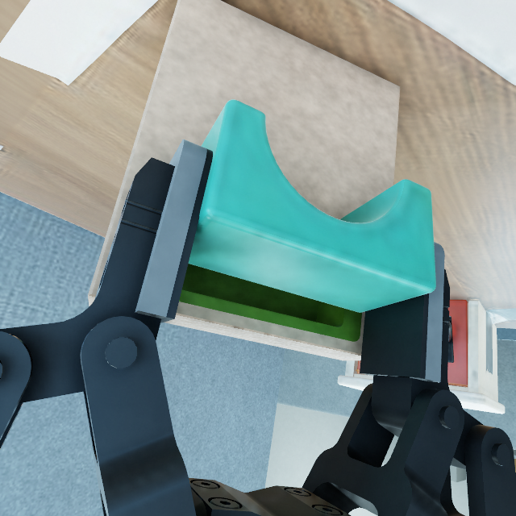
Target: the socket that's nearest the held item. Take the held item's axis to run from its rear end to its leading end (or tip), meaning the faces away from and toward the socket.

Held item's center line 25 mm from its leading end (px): (330, 206)
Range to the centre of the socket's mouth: 11.9 cm
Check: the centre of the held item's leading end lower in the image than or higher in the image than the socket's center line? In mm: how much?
Higher, 3 mm
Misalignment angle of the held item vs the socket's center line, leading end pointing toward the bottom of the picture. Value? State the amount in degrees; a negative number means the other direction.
5
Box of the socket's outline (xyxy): [142, 176, 351, 328]
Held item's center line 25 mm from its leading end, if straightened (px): (323, 212)
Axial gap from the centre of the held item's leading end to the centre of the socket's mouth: 6 mm
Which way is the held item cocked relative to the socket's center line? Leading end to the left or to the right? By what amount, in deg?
Left, 5°
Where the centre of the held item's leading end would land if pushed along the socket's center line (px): (271, 246)
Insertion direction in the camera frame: [-0.36, 0.23, 0.90]
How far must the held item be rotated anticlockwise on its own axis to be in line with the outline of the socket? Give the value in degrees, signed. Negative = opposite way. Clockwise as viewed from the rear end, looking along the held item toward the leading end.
0
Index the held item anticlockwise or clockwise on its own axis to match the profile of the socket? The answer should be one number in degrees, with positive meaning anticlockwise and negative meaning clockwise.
0
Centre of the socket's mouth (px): (259, 255)
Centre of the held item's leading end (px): (279, 241)
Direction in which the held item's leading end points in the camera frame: [-0.44, 0.30, 0.85]
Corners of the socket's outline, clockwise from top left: (170, 176), (351, 235), (342, 328), (142, 280)
